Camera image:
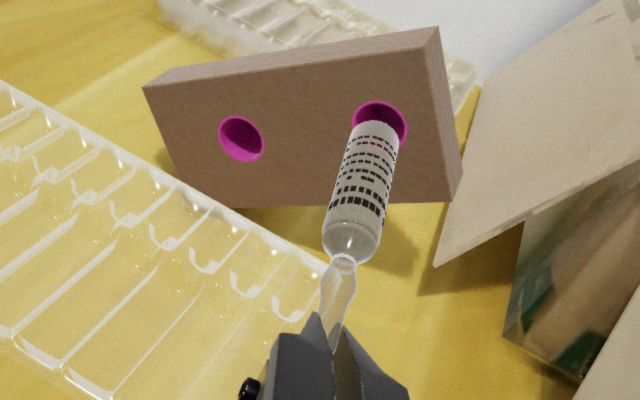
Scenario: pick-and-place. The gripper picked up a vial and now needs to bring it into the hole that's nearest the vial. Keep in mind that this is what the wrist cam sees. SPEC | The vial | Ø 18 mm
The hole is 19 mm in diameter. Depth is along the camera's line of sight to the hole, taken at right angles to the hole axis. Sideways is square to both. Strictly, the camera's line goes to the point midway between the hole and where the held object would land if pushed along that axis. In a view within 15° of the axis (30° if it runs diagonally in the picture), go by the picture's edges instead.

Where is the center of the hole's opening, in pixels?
[379, 127]

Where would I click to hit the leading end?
[374, 138]

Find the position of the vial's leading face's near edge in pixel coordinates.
[386, 121]

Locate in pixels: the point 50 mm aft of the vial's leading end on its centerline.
[350, 236]

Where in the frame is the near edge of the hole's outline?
[392, 108]

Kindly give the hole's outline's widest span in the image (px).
52 px

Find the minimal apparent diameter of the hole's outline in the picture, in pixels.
45 px

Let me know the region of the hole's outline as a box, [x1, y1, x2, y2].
[354, 103, 404, 150]

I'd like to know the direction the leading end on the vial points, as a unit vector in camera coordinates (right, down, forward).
[0.21, -0.66, 0.72]

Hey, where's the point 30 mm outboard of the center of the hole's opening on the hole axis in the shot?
[352, 167]

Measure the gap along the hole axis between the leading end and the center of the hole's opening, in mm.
4.7 mm

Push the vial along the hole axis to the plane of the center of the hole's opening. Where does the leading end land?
[378, 133]

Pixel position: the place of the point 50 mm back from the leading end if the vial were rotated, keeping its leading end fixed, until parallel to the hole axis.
[325, 214]

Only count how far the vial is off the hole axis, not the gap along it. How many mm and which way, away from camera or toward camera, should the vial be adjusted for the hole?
2.1 mm toward the camera.

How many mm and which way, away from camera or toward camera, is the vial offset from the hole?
2.1 mm away from the camera.

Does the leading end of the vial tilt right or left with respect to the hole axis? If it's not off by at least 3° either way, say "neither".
left

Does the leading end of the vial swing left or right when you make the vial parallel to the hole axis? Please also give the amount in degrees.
right, 12°

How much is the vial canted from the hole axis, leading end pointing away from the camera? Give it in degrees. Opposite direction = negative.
-3
